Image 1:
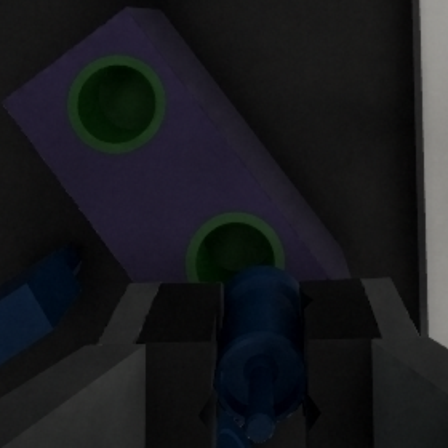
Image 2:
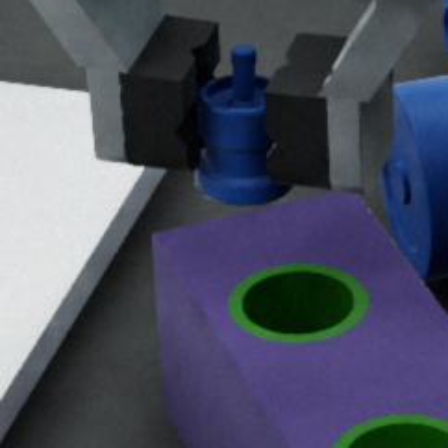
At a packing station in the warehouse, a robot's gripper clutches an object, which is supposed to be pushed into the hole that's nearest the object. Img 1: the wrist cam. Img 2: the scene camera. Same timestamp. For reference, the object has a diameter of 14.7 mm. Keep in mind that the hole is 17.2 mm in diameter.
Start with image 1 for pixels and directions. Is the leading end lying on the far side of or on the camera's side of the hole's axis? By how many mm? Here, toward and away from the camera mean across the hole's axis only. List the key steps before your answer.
Image 1: leading end at [262, 305], hole at [235, 262]
Image 2: leading end at [245, 184], hole at [298, 302]
Let g be the gap along the axis, d the offset away from image 1's camera, and s the offset to the right in image 1
s ≈ 5.8 mm
In image 1 it looks 5.7 mm out along the axis: 0.44 g + 0.9 d - 0.05 s = 5.7
In image 2 it looks 17.9 mm out along the axis: 0.83 g + 0.52 d + 0.22 s = 17.9
Solving: g = 22.9 mm, d = -4.5 mm
Answer: 4.5 mm to the camera's side
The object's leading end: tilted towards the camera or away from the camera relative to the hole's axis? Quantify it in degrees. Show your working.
If it were straight, the object would be seen about 30° from end-on
It's seen about 35° from end-on
Its rear end leans 35 - 30 = 5° away from the camera, so its leading end points towards the camera
Answer: 5° towards
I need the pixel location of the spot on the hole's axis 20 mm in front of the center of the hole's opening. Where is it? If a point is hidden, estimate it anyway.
[227, 320]
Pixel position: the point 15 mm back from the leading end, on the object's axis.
[260, 379]
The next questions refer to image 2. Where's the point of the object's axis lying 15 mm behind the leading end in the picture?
[243, 93]
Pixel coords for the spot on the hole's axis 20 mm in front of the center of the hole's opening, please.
[293, 192]
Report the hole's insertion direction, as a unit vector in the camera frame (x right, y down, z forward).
[0.02, 0.84, 0.54]
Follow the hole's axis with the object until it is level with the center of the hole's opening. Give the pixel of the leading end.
[251, 311]
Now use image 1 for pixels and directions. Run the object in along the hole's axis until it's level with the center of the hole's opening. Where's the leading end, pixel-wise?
[263, 242]
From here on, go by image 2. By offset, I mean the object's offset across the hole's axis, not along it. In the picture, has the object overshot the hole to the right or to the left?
It has overshot to the left.
